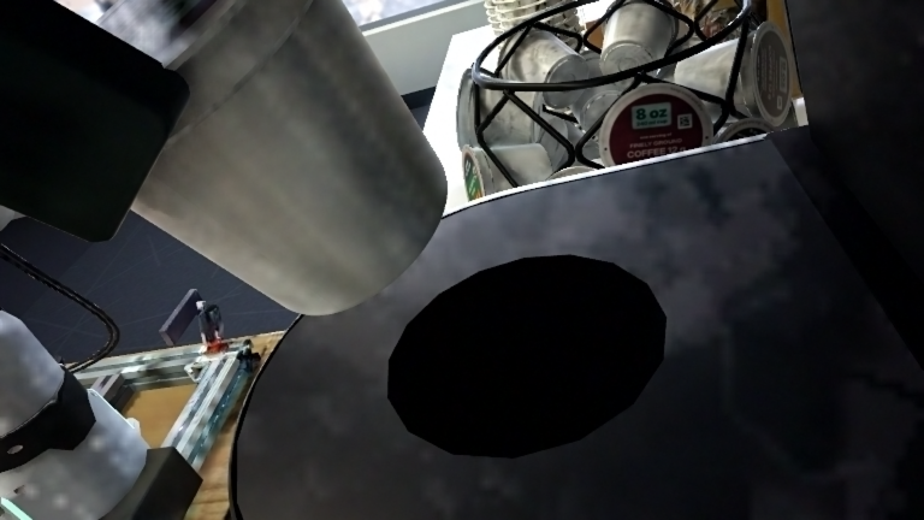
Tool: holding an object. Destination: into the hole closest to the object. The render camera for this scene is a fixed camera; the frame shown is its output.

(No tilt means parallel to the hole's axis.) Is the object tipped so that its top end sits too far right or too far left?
left
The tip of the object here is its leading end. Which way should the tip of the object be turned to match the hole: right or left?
Left
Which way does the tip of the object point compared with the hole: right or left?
Right
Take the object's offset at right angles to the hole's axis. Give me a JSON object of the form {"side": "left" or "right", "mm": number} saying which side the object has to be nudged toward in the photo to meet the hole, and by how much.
{"side": "right", "mm": 19.5}
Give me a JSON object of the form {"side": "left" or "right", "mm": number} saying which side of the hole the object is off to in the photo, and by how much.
{"side": "left", "mm": 19.5}
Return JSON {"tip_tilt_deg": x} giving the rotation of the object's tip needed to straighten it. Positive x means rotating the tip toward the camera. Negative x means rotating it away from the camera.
{"tip_tilt_deg": 9}
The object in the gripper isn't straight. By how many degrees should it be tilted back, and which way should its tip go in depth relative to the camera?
9°, tip toward the camera
